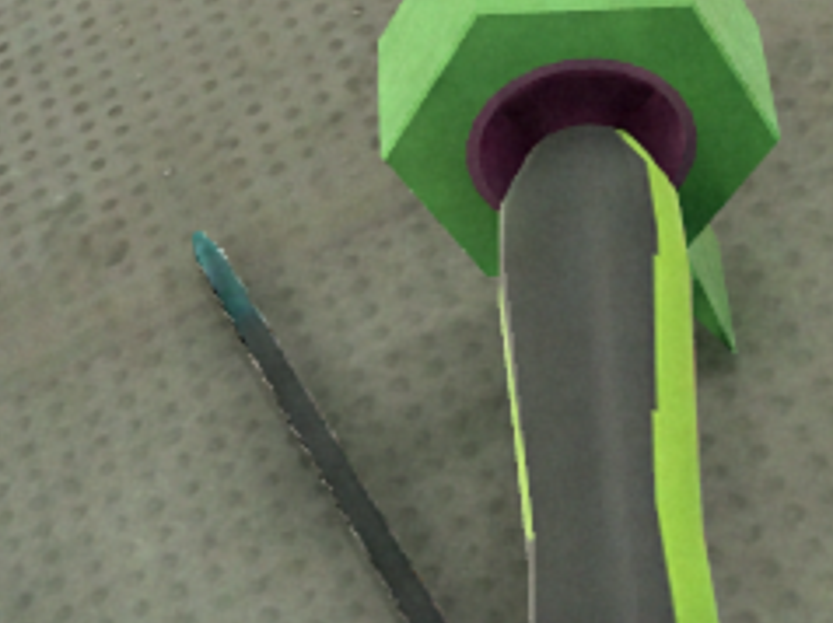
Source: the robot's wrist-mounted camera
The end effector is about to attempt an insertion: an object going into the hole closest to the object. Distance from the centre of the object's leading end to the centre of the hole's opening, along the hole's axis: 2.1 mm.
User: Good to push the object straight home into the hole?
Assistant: Yes. It's lined up and straight, so guide it straight in.
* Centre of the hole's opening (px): [581, 151]
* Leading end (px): [584, 164]
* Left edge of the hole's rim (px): [478, 163]
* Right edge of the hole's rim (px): [685, 138]
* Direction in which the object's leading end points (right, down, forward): [-0.05, -0.83, 0.55]
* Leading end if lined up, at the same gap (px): [583, 166]
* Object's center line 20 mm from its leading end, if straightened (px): [601, 318]
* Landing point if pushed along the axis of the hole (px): [583, 149]
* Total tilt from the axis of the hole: 1 degree
